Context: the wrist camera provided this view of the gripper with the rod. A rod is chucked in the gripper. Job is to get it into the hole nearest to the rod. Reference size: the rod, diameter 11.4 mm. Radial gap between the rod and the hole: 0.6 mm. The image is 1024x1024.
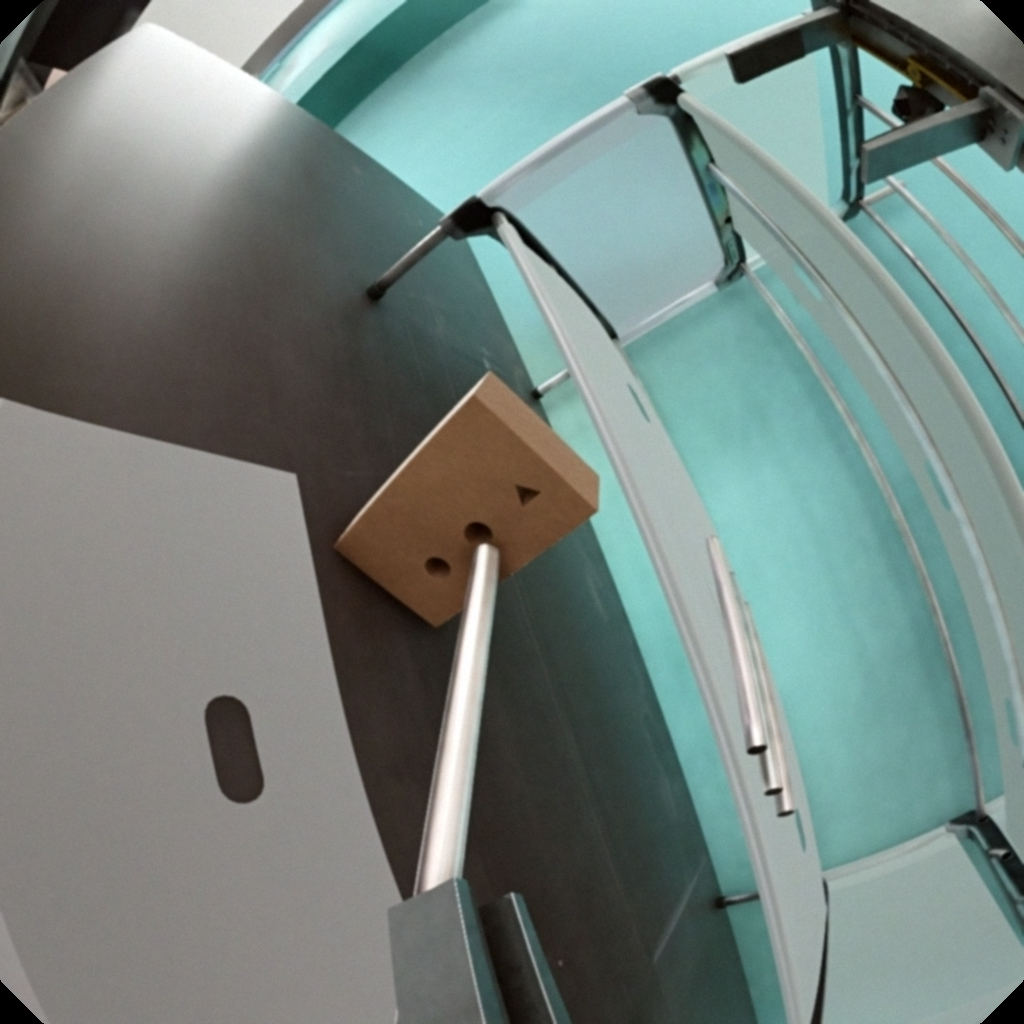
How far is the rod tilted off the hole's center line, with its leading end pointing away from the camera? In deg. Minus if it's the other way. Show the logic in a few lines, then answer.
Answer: If it were straight, the rod would be seen about 40° from end-on
It's seen about 41° from end-on
Its tail end leans 41 - 40 = 1° further from the camera, so its leading end points nearer to the camera
Answer: -1

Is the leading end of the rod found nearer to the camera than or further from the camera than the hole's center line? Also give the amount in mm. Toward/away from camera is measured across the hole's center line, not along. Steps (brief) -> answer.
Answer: Leading end at [487, 554], hole at [478, 534]
Gap along the axis ≈ 3.5 mm
Pushed straight in, it lands at [488, 549]
Its miss has a component of 11.0 px further from the camera
Scale that way ≈ 1.81 px/mm
Offset = 11.0 / 1.81 = 6.1 mm
Answer: further, 6.1 mm

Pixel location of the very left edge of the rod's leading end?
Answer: [474, 551]

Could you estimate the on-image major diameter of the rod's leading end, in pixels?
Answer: 26 px

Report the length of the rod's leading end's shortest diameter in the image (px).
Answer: 20 px

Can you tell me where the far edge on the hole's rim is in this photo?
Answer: [474, 545]

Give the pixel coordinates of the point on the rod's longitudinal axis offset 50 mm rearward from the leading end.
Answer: [472, 645]

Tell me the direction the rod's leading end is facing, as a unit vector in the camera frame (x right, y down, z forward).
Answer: [0.06, -0.58, 0.81]

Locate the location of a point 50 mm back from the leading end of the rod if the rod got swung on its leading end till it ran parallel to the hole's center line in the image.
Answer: [457, 640]
